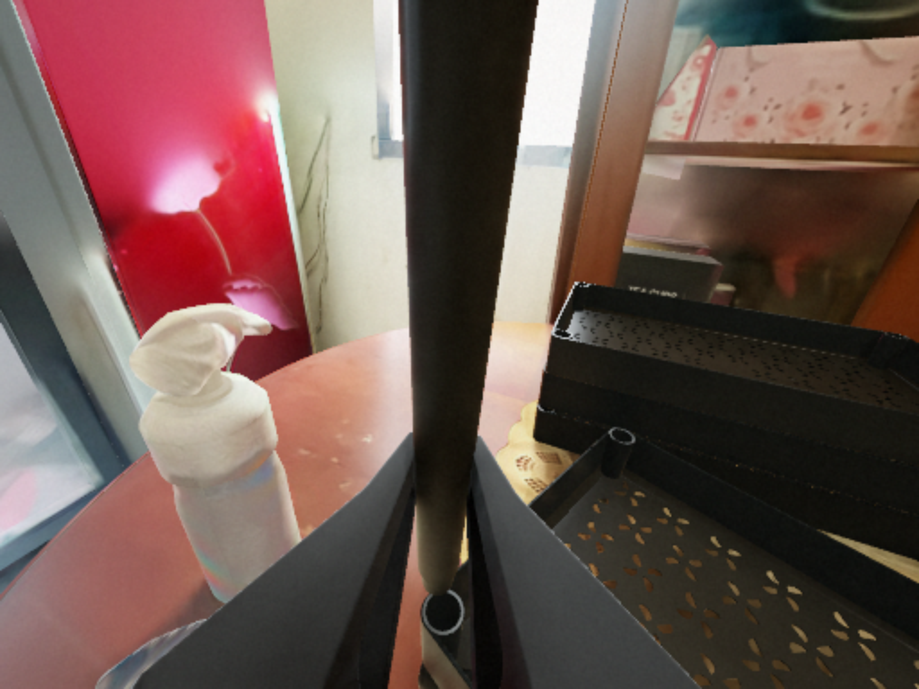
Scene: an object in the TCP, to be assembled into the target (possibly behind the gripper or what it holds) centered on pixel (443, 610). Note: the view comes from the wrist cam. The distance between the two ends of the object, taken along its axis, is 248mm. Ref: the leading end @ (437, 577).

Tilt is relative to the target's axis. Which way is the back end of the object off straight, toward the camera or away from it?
Toward the camera, by 12°.
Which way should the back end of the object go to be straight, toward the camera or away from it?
Away from the camera, by 12°.
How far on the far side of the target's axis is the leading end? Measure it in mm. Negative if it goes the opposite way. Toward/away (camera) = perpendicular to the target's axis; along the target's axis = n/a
9.4
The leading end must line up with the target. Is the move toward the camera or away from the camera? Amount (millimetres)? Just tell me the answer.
Toward, 9.4 mm
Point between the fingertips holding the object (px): (444, 448)
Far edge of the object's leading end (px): (439, 560)
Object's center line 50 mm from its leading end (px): (440, 522)
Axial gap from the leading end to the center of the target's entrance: 6.3 mm
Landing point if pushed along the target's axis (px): (437, 586)
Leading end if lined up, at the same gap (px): (443, 602)
